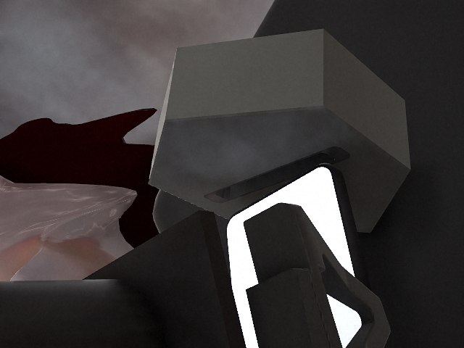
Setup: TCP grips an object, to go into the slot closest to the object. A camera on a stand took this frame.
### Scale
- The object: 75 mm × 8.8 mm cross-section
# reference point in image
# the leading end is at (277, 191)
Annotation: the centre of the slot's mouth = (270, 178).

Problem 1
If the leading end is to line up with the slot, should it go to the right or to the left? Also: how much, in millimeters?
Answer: 4.3 mm left
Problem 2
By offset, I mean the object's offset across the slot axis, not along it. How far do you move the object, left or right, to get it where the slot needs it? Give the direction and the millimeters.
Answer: 4.3 mm left
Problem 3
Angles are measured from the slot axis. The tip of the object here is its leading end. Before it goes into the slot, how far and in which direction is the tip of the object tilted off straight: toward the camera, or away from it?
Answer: 6° away from the camera
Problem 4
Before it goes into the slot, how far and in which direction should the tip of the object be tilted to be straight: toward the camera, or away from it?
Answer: 6° toward the camera
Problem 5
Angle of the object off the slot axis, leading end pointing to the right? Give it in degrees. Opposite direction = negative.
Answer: -10
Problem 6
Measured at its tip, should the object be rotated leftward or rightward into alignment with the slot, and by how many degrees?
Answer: Rightward, 10°
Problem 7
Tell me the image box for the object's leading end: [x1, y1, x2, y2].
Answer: [228, 159, 333, 218]
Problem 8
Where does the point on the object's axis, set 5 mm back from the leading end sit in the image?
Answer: (279, 199)
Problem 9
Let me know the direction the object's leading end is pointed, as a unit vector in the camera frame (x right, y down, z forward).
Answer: [-0.09, -0.83, 0.55]
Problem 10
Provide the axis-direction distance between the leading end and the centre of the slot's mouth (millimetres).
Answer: 8.0
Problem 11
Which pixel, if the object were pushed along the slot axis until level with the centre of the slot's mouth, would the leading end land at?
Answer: (278, 177)
